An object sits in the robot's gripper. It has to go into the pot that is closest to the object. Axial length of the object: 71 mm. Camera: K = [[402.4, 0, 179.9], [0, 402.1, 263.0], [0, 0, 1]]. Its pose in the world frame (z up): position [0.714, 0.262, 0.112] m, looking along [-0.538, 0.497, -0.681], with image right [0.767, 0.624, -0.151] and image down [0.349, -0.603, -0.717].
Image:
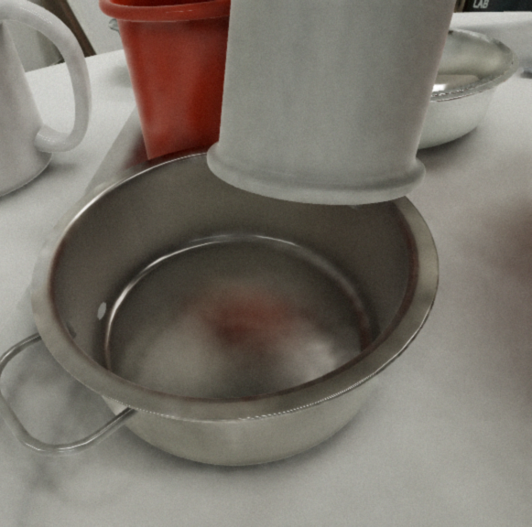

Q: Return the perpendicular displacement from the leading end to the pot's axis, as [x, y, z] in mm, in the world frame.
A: [-15.9, -15.1, 0.0]
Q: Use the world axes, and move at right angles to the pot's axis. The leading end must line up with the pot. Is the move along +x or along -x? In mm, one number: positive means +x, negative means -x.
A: -16
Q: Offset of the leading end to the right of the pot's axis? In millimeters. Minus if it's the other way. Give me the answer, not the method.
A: +21
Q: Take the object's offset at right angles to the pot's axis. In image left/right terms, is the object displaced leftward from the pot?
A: No
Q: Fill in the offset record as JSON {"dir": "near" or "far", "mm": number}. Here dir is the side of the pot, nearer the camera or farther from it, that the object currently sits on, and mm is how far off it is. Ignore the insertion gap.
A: {"dir": "far", "mm": 5}
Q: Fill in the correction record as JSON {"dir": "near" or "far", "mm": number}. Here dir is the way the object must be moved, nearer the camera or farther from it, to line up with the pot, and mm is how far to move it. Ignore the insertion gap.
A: {"dir": "near", "mm": 5}
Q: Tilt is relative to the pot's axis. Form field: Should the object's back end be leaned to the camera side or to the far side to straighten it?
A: The back end should be leaned 13.3° to the camera side.
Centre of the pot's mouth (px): (219,235)
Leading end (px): (308,166)
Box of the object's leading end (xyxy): [207, 140, 421, 206]
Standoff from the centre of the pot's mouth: 16 mm
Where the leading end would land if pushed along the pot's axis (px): (304,220)
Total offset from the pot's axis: 22 mm
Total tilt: 14.9 degrees
